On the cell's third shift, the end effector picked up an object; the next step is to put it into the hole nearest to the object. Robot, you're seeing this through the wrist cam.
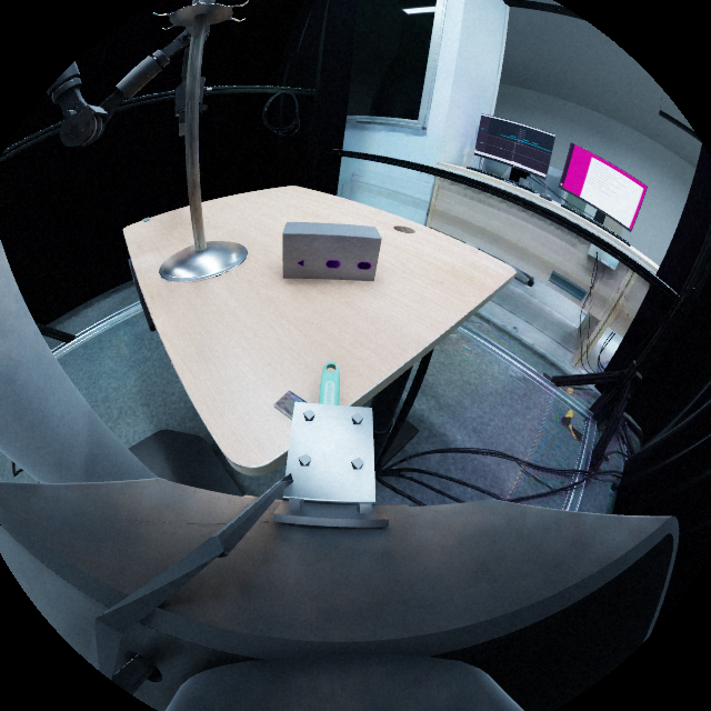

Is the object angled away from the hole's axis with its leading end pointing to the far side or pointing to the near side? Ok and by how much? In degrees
8° to the near side
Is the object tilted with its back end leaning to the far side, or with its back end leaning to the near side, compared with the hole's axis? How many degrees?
8° to the far side
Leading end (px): (331, 361)
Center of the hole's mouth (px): (333, 264)
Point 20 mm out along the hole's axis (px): (333, 271)
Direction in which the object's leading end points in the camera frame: [0.01, -0.79, 0.61]
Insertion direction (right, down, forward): [-0.11, -0.70, 0.71]
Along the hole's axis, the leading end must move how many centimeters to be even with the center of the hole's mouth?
Can't tell exactly at this size: roughly 14.10 to 17.80 cm. A closer look would settle it.
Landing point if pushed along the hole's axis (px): (325, 265)
